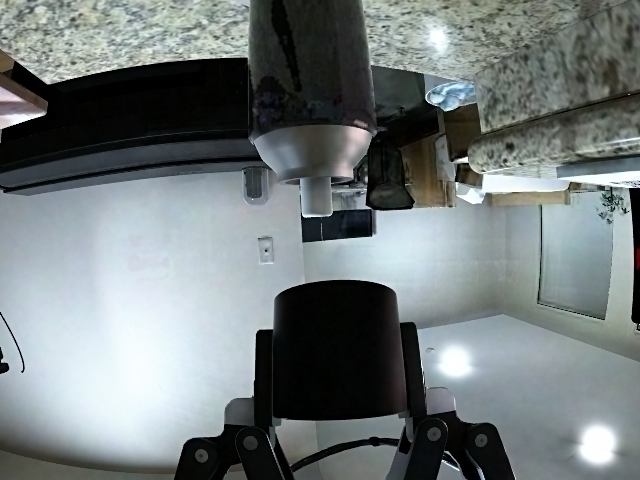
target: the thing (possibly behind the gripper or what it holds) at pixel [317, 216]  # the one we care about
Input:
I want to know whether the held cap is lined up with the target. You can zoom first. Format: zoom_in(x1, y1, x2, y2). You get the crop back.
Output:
zoom_in(200, 140, 460, 400)
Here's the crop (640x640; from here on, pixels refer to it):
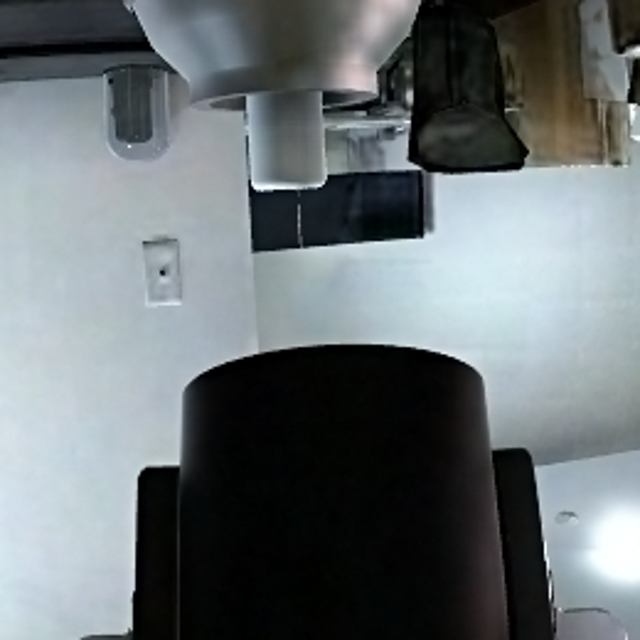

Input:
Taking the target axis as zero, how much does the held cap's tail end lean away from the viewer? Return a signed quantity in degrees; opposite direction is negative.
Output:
-34

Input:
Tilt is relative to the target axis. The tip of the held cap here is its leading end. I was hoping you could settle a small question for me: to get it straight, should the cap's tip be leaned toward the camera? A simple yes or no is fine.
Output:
Yes

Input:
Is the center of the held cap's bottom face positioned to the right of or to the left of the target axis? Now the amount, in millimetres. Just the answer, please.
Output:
Right, 5.4 mm

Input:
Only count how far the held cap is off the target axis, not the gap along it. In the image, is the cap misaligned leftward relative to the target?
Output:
No

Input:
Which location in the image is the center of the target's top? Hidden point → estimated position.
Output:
(289, 188)

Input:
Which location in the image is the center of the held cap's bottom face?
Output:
(333, 400)

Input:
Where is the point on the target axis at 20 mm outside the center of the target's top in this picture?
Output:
(296, 313)

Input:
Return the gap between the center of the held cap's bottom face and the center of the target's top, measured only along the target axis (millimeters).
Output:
36.1 mm

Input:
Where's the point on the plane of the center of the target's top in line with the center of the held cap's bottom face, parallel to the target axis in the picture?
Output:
(322, 186)
